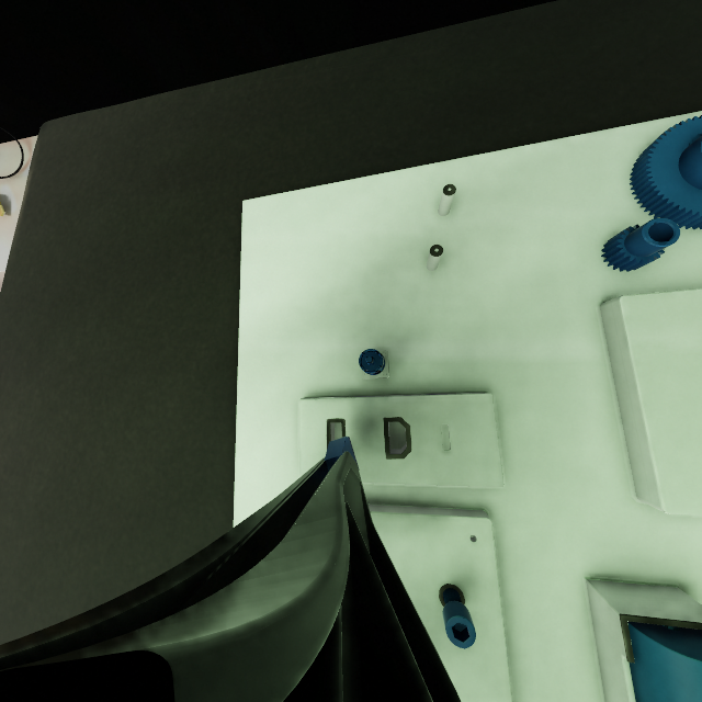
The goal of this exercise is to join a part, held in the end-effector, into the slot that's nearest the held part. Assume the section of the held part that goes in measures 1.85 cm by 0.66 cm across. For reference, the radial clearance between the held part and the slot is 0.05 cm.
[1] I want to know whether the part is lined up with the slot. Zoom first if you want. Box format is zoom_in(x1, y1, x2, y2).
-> zoom_in(300, 400, 410, 510)
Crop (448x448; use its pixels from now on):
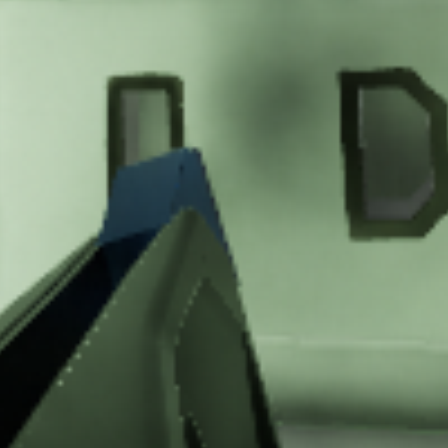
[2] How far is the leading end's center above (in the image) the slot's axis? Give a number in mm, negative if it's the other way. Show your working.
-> Leading end at x=197, y=222, slot at x=146, y=157
Gap along the axis ≈ 11.8 mm
Pushed straight in, it lands at x=212, y=199
Its miss has a component of 38.6 px down in the image
Scale that way ≈ 6.98 px/mm
Offset = 38.6 / 6.98 = 5.5 mm
Answer: -5.5
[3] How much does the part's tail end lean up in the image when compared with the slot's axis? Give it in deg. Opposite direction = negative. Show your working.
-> Leading end at x=197, y=222
10 mm back along its center line: x=179, y=241
If it were straight, that would be at x=181, y=244
The difference has a component of 3.0 px up in the image
At about 8.31 px/mm, that's 3.0 / 8.31 = 0.4 mm
Its tail end leans asin(0.4 / 10) = 2° that way, so its leading end points down in the image
Answer: 2
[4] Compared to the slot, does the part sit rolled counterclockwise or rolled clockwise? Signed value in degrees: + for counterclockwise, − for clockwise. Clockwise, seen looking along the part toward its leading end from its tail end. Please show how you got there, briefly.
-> Across its leading end, its midline runs from x=177, y=153 to x=218, y=292
Matched to the slot, that would run from x=195, y=151 to x=199, y=294
So it's rolled about 17° counterclockwise
Answer: 17
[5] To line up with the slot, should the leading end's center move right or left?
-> left
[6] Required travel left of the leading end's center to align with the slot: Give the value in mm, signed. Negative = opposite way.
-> 10.2
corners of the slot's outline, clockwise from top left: x=120, y=91, x=168, y=90, x=172, y=225, x=123, y=224
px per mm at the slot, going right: 6.4
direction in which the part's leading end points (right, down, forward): [0.22, 0.17, 0.96]
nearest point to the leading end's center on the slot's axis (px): x=125, y=176
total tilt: 3°
